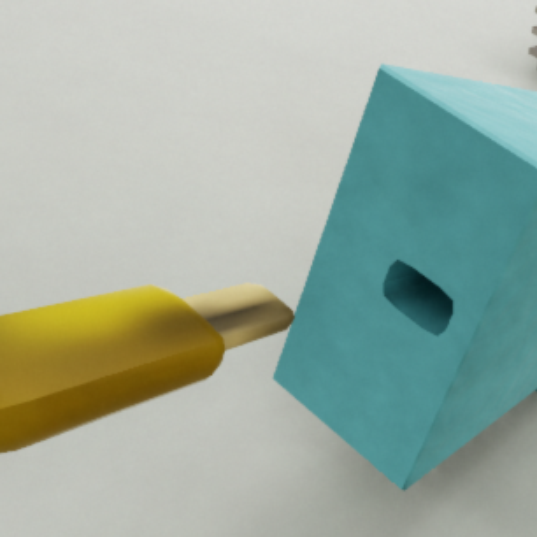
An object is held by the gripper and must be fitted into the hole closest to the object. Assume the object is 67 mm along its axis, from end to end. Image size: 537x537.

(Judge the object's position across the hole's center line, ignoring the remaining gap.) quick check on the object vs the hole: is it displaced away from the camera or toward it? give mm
toward the camera, 6 mm
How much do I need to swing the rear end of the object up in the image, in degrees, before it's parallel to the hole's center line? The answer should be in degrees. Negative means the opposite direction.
1
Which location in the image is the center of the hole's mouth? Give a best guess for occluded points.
(417, 297)
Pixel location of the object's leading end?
(275, 303)
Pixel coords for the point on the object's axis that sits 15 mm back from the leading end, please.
(59, 365)
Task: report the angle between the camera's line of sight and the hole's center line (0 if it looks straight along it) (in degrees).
45°
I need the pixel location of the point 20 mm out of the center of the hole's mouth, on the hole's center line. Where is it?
(273, 347)
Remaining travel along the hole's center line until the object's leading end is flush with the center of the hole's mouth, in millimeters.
23 mm
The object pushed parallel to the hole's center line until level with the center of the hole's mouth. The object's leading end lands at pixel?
(441, 258)
